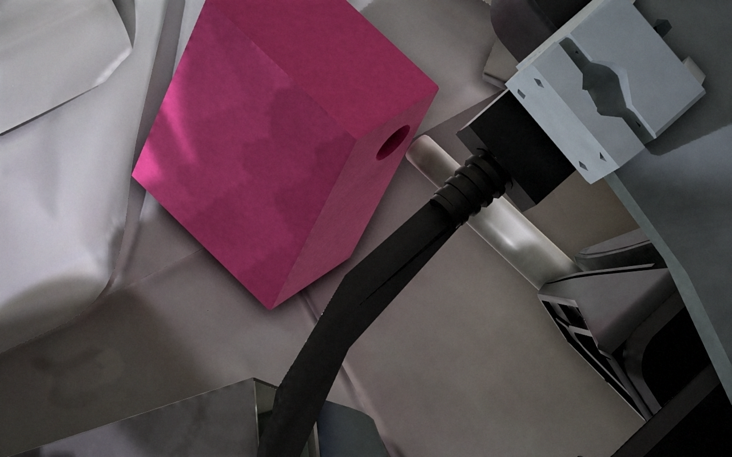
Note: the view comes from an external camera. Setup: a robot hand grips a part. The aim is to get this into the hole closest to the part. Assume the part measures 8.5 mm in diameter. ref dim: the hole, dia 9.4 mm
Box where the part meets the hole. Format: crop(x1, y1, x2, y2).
crop(370, 50, 570, 250)
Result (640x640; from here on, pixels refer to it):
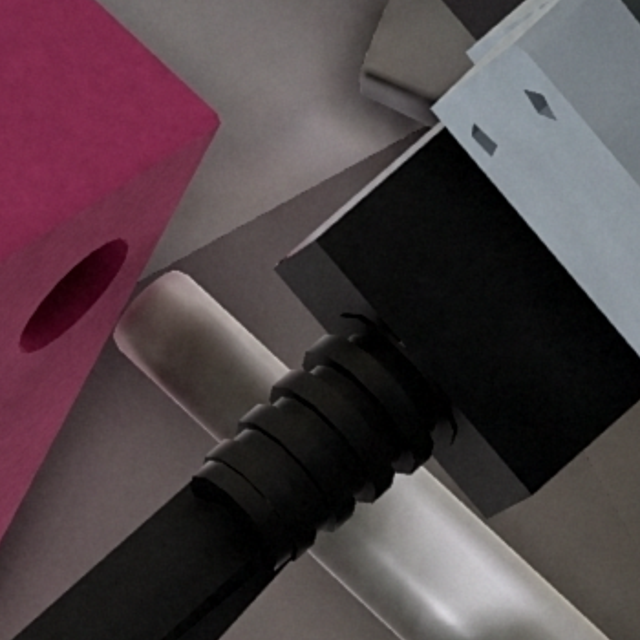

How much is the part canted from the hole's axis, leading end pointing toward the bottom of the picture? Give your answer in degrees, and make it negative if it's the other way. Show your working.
Leading end at (144, 303)
20 mm back along its center line: (375, 517)
If it were straight, that would be at (373, 520)
The difference has a component of 2.7 px toward the top of the picture
At about 16.36 px/mm, that's 2.7 / 16.36 = 0.2 mm
Its rear end leans asin(0.2 / 20) = 1° that way, so its leading end points toward the bottom of the picture
Final answer: 1

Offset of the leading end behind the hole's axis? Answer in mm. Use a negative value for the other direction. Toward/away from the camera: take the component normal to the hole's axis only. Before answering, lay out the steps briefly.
Leading end at (144, 303), hole at (73, 296)
Gap along the axis ≈ 2.5 mm
Pushed straight in, it lands at (116, 277)
Its miss has a component of 18.3 px away from the viewer
Scale that way ≈ 4.34 px/mm
Offset = 18.3 / 4.34 = 4.2 mm
Final answer: 4.2
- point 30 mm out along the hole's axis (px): (420, 624)
